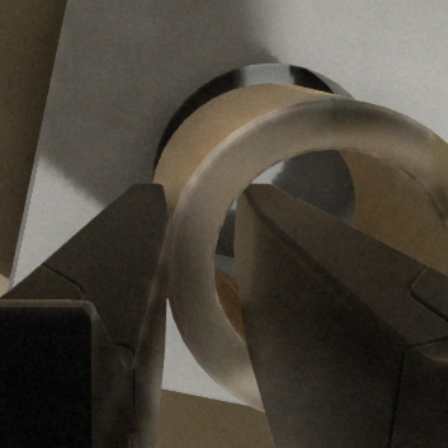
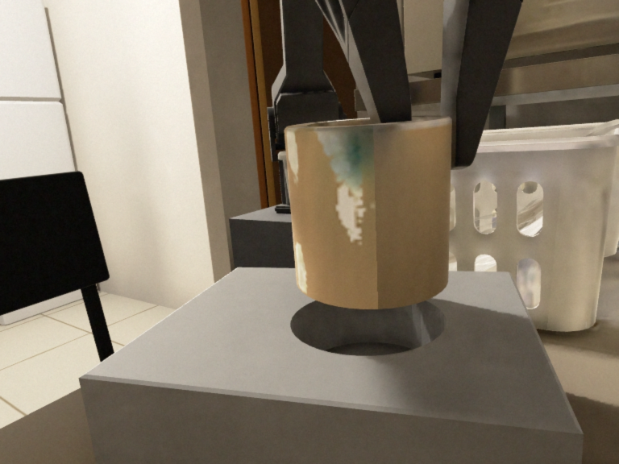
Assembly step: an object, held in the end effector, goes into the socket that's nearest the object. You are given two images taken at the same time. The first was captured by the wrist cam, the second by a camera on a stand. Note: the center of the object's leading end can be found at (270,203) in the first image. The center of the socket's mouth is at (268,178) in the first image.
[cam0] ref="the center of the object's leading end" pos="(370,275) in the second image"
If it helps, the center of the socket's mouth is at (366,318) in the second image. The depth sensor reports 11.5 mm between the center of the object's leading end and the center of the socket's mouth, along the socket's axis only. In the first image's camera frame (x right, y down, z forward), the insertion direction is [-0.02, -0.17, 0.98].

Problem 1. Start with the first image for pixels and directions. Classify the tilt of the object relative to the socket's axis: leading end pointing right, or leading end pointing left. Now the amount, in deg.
1 degree right

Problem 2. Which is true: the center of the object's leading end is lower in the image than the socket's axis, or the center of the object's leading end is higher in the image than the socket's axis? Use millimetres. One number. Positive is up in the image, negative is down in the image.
-1

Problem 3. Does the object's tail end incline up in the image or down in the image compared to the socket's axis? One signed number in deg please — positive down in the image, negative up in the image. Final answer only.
-4

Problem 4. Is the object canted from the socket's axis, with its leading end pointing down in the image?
Yes

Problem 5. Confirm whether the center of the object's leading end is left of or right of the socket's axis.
Left

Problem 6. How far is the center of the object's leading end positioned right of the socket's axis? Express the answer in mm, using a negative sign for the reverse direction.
-2

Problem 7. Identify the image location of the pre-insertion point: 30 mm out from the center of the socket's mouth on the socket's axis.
(307,225)

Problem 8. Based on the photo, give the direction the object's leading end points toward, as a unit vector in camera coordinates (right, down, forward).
[-0.01, -0.11, 0.99]

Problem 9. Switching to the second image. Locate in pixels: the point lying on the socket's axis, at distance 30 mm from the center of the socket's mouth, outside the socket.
(361,209)

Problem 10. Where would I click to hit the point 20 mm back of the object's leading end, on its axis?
(368,202)

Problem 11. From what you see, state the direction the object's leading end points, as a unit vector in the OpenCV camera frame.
[0.07, 0.96, 0.28]

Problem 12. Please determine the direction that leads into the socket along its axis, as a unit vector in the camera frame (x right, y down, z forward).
[0.07, 0.97, 0.22]

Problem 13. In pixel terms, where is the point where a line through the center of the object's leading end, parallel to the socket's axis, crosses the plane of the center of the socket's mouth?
(372,315)

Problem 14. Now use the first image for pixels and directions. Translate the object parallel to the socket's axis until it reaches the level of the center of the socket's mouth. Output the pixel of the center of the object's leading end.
(258,187)
